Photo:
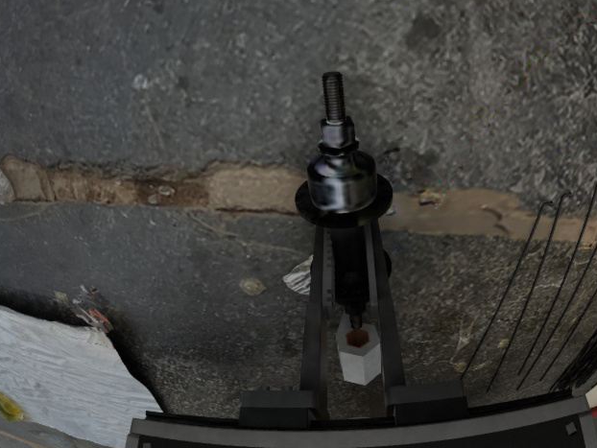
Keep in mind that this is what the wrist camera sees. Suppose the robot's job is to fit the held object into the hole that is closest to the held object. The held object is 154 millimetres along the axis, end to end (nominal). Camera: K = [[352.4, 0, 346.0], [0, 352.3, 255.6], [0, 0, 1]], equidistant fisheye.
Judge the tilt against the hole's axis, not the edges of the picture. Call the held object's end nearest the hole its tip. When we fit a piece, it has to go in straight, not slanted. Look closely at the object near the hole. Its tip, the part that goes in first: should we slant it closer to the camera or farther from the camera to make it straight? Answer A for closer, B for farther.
A
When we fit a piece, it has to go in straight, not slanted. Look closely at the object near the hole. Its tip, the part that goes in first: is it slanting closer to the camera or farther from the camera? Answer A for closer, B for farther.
B
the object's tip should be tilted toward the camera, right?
yes
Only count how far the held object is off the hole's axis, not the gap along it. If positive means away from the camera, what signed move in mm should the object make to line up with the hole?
-5 mm
